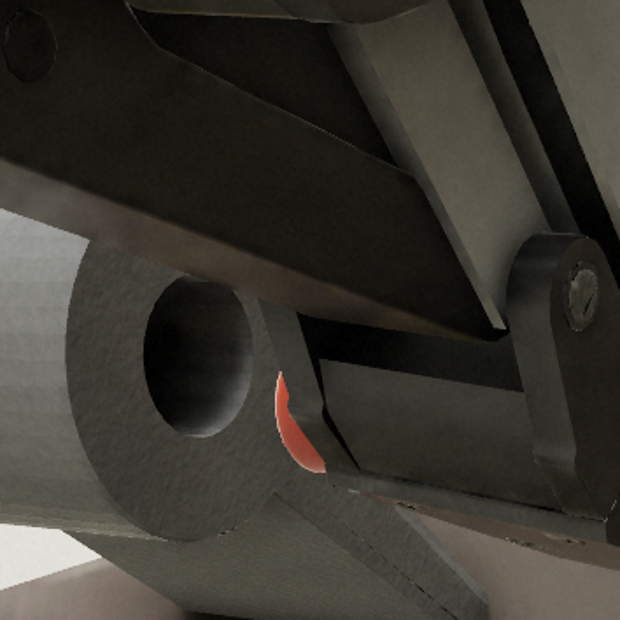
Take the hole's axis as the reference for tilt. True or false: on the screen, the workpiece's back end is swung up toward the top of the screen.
False

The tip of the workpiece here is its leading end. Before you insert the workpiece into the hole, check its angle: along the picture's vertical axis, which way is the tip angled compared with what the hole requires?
Up

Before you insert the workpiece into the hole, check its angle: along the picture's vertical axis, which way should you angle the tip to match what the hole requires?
Down

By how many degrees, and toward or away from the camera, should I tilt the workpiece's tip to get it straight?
2 degrees, toward the camera.

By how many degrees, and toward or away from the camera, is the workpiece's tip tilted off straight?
2 degrees, away from the camera.

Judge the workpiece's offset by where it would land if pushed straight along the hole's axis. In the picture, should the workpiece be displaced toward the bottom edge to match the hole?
No
